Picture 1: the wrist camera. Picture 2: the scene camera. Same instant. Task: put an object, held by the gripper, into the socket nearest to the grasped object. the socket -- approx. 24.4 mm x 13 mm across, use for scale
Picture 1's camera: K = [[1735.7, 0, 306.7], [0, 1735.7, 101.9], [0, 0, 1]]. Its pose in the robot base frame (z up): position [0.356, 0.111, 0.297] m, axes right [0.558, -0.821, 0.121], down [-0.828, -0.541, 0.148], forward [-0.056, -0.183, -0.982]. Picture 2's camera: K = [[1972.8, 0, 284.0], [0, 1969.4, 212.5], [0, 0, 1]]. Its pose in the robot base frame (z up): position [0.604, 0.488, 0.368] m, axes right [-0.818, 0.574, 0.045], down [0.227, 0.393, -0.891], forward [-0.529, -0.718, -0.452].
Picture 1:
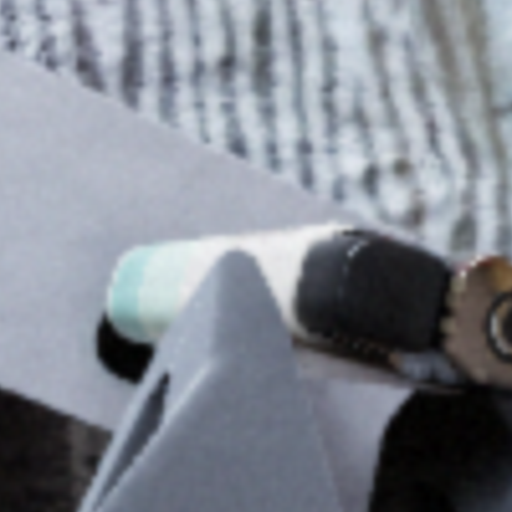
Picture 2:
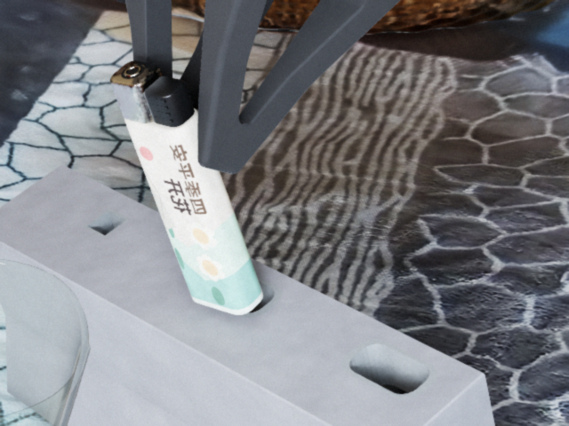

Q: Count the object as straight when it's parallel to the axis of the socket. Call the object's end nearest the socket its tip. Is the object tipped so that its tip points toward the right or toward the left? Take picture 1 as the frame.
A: Its tip points toward the left.

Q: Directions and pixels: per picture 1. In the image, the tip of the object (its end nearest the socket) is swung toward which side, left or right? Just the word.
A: left

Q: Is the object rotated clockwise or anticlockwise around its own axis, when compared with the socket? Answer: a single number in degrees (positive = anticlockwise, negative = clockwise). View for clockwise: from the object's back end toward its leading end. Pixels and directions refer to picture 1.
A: 7

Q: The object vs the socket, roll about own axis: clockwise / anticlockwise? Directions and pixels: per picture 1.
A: anticlockwise

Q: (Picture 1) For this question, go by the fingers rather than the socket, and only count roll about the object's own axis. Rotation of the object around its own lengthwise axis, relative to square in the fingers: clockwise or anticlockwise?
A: anticlockwise

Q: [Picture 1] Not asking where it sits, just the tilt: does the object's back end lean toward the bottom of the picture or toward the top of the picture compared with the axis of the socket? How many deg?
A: 0°

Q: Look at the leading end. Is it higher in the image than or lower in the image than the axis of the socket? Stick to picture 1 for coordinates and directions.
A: higher

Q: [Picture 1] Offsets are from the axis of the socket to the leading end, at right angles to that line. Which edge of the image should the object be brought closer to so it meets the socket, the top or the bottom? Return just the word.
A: bottom
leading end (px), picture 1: [195, 308]
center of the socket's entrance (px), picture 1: [189, 352]
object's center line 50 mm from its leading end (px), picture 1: [335, 309]
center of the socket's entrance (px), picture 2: [238, 290]
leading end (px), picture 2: [228, 298]
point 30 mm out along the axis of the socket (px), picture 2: [215, 212]
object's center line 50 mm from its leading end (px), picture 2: [178, 163]
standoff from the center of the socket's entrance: 1.8 mm
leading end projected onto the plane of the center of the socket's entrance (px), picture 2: [229, 302]
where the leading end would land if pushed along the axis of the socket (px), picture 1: [192, 308]

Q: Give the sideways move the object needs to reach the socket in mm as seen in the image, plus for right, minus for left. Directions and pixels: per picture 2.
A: +3.4 mm

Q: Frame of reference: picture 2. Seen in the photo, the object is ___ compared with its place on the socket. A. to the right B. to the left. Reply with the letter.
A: B
